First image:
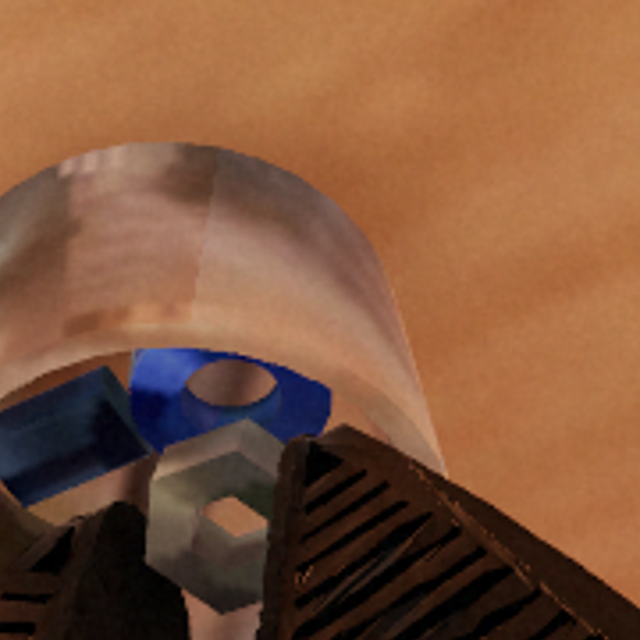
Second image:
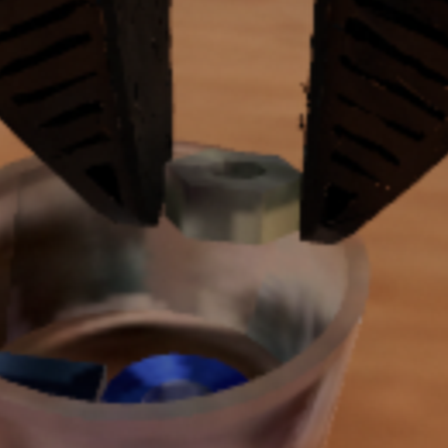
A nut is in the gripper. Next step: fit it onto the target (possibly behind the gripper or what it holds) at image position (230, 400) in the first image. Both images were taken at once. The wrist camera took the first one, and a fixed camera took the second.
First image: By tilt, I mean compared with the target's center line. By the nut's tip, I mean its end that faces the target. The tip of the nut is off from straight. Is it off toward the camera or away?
away

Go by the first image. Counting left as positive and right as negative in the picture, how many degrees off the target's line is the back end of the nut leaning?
8.8°

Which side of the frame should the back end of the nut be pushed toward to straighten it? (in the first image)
Right

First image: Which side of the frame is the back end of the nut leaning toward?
Left

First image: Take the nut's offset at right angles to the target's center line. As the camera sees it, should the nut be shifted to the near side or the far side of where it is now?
the far side

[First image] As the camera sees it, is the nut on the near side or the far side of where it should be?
the near side

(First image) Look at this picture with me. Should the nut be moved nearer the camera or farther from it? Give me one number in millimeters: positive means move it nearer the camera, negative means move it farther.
-6.4 mm

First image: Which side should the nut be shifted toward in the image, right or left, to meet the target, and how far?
Left, 0.8 mm
